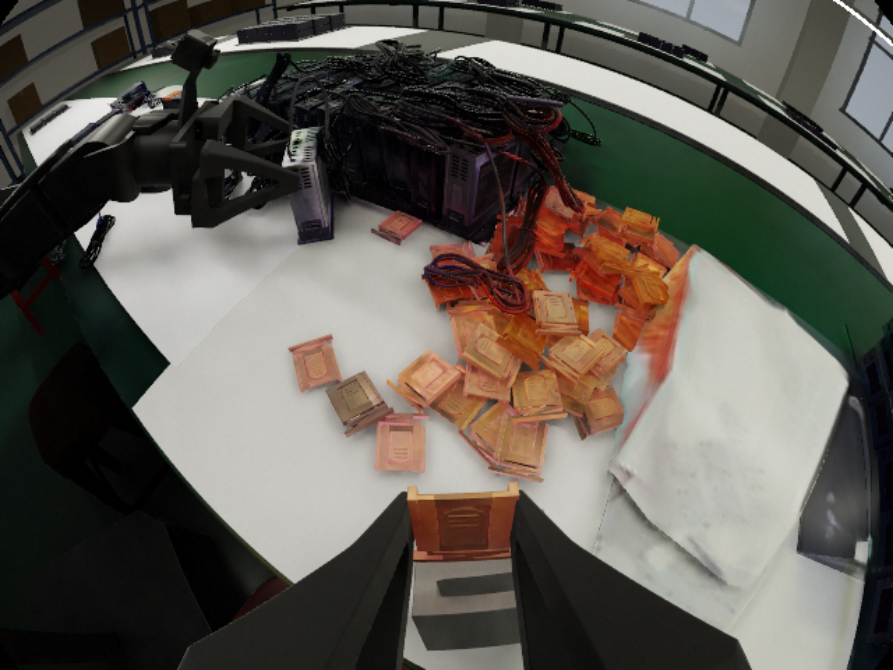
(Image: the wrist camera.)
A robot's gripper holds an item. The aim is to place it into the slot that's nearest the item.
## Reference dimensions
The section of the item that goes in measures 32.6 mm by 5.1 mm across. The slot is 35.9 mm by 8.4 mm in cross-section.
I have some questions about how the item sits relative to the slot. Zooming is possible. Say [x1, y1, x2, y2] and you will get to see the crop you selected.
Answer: [310, 390, 590, 670]
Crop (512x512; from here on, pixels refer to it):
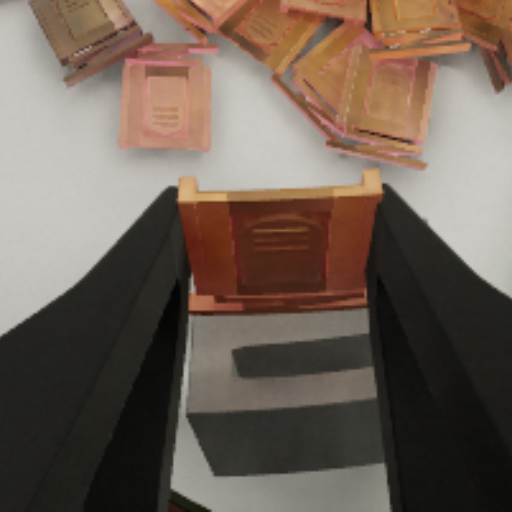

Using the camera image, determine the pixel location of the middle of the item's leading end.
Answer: (281, 304)

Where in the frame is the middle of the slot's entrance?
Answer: (324, 355)

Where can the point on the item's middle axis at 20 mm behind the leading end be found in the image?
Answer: (280, 247)

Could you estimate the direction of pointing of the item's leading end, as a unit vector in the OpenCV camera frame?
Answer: [0.04, 0.88, 0.47]

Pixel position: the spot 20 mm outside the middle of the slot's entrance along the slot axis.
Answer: (317, 296)

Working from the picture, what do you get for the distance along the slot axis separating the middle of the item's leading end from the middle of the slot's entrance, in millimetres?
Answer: 16 mm

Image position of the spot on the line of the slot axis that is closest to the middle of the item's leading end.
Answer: (318, 309)

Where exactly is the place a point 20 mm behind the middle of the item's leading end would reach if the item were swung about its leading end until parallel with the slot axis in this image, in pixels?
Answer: (268, 232)

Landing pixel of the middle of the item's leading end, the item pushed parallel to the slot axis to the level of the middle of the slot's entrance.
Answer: (289, 351)

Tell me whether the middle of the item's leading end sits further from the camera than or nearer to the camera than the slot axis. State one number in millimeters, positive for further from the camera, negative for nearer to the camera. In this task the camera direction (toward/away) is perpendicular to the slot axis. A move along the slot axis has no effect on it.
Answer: +2

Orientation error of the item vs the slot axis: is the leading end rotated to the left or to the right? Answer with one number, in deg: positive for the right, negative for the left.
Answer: -4.5

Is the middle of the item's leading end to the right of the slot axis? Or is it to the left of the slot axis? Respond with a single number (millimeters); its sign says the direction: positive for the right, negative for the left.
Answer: -6

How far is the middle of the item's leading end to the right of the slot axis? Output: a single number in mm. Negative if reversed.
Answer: -6

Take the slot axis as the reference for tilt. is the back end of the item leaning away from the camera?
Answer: no

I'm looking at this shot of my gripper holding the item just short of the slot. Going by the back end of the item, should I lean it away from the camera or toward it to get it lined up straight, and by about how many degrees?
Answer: Away from the camera, 9.8°
